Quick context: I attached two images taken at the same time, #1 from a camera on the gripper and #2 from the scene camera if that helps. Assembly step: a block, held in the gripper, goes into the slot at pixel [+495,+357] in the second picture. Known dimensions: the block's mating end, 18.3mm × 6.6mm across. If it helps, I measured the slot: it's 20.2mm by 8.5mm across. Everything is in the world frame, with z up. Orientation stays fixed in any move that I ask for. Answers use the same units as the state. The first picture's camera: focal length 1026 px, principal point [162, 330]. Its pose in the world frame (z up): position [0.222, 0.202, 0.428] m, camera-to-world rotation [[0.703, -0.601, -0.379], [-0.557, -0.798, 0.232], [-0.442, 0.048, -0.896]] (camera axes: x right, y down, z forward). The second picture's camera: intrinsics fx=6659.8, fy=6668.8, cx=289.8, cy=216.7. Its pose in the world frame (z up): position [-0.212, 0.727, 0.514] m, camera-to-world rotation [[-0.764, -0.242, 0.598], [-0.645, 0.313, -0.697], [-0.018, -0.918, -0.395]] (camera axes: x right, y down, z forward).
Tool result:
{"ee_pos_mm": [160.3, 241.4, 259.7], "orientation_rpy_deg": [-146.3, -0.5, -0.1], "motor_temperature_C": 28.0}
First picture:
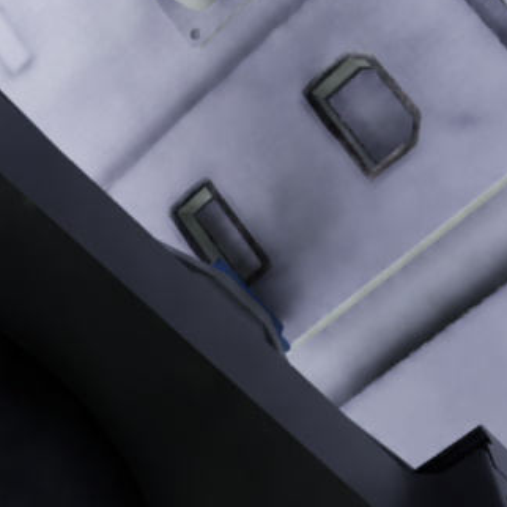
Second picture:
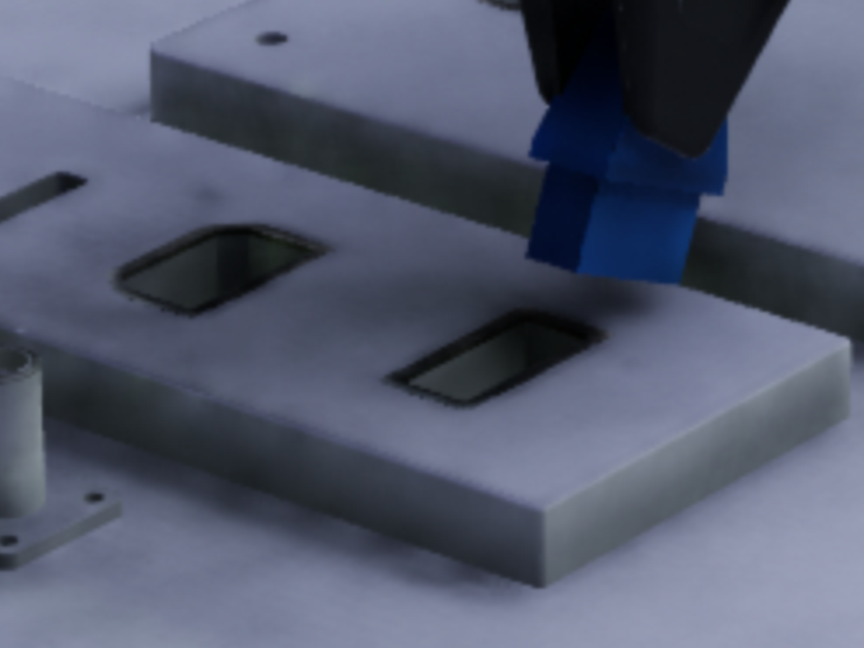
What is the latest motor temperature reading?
28.0 C
